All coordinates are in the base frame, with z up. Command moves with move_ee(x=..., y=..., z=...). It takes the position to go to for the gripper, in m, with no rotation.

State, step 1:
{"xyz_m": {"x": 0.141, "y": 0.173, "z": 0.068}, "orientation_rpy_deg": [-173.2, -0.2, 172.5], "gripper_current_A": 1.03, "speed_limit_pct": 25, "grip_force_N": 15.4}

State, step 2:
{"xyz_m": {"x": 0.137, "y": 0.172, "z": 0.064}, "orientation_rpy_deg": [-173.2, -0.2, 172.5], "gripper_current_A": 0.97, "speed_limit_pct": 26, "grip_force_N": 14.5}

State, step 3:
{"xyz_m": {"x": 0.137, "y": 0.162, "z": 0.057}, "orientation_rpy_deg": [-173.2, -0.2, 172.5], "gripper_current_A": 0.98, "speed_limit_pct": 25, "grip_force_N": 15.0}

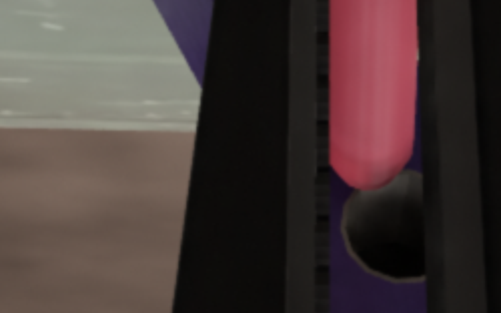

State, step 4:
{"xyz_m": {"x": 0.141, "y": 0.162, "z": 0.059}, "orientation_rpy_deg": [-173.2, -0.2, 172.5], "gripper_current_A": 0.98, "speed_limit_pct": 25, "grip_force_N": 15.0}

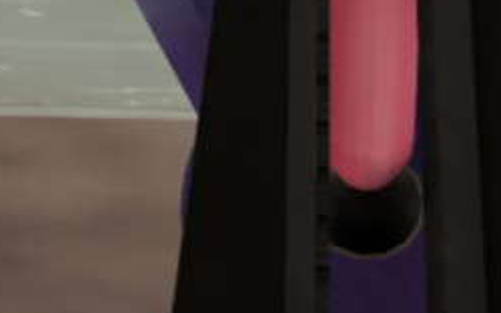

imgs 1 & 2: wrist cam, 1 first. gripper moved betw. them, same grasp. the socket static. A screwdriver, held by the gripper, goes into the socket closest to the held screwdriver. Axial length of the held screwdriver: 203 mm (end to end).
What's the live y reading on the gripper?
0.162

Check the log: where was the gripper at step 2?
{"x": 0.137, "y": 0.172, "z": 0.064}
